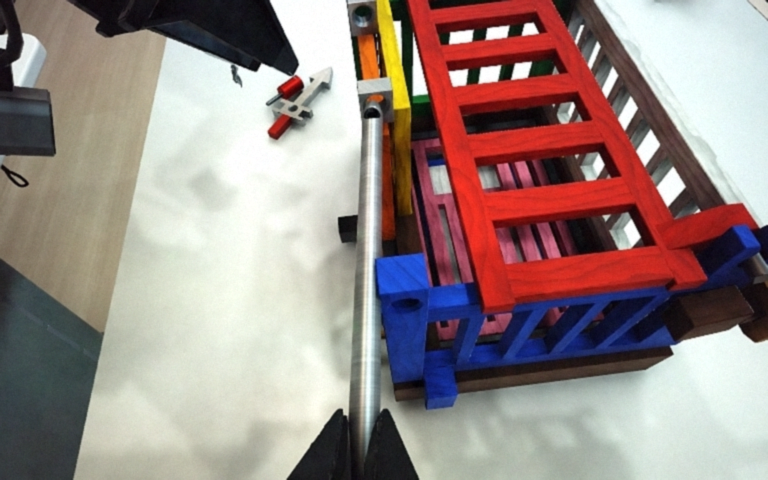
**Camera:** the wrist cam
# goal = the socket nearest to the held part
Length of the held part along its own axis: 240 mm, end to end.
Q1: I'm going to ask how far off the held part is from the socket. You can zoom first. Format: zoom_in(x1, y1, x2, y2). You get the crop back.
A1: zoom_in(320, 60, 420, 160)
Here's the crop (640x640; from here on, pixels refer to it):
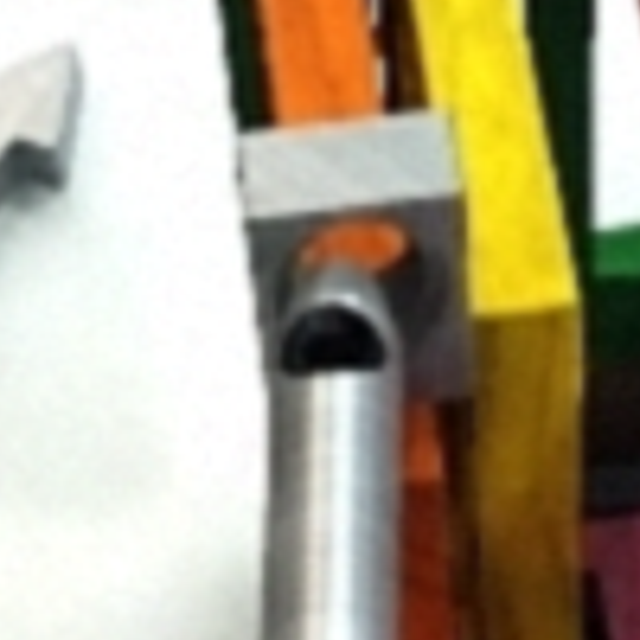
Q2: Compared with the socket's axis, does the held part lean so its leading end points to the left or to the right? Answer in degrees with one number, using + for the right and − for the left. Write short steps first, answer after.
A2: Leading end at (338, 283)
30 mm back along its center line: (329, 625)
If it were straight, that would be at (387, 636)
The difference has a component of 55.8 px to the left
At about 17.38 px/mm, that's 55.8 / 17.38 = 3.2 mm
Its rear end leans asin(3.2 / 30) = 6° that way, so its leading end points to the right
Answer: +6
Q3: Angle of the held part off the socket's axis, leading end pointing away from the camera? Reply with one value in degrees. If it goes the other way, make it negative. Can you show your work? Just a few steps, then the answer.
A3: Leading end at (338, 283)
30 mm back along its center line: (329, 625)
If it were straight, that would be at (387, 636)
The difference has a component of 17.0 px nearer to the camera
At about 11.93 px/mm, that's 17.0 / 11.93 = 1.4 mm
Its rear end leans asin(1.4 / 30) = 3° that way, so its leading end points further from the camera
Answer: +3
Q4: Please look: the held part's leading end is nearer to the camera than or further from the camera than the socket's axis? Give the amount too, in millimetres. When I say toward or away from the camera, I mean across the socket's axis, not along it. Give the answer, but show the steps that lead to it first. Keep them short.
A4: Leading end at (338, 283), socket at (362, 290)
Gap along the axis ≈ 1.3 mm
Pushed straight in, it lands at (336, 269)
Its miss has a component of 24.6 px nearer to the camera
Scale that way ≈ 12.42 px/mm
Offset = 24.6 / 12.42 = 2.0 mm
Answer: 2.0 mm nearer
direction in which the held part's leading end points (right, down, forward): [0.00, -0.83, 0.56]
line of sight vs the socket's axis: 41°
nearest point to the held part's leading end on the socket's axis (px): (364, 304)
